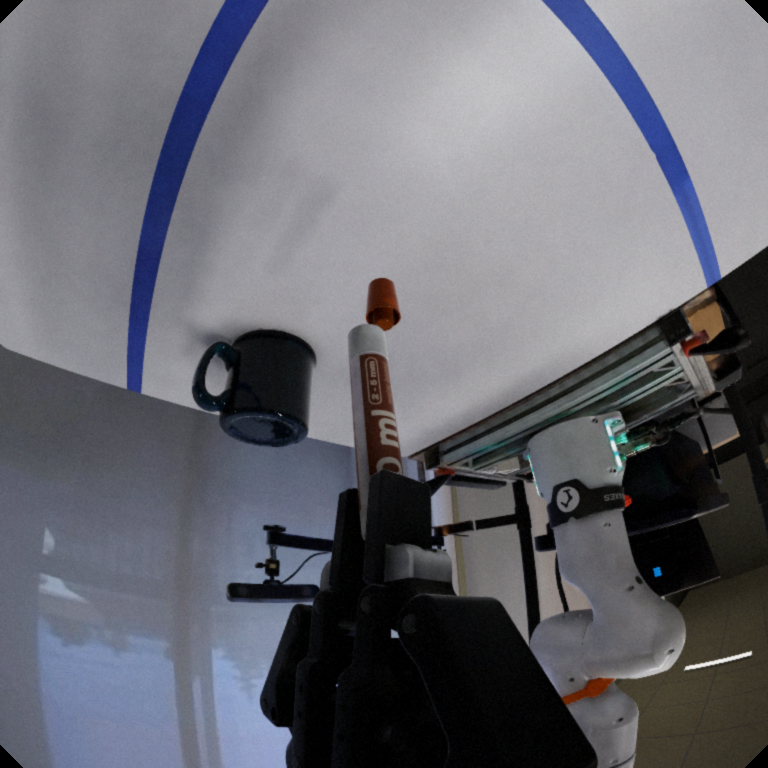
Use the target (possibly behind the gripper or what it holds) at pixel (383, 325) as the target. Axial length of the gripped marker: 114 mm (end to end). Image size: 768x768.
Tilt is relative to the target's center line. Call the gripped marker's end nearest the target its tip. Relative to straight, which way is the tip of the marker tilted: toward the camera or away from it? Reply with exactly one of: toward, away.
away
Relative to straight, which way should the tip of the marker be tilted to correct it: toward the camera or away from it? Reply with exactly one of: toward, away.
toward
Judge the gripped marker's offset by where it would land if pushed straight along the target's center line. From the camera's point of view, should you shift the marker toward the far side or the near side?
The far side
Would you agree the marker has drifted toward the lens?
Yes
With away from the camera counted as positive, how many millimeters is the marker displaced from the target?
-8.1 mm
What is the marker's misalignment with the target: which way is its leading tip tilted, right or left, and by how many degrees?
Left, 3 degrees
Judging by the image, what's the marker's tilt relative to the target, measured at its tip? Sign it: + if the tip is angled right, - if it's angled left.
-3°
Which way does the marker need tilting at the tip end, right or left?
Right
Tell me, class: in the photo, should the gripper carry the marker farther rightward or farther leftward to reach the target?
It should carry it farther rightward.
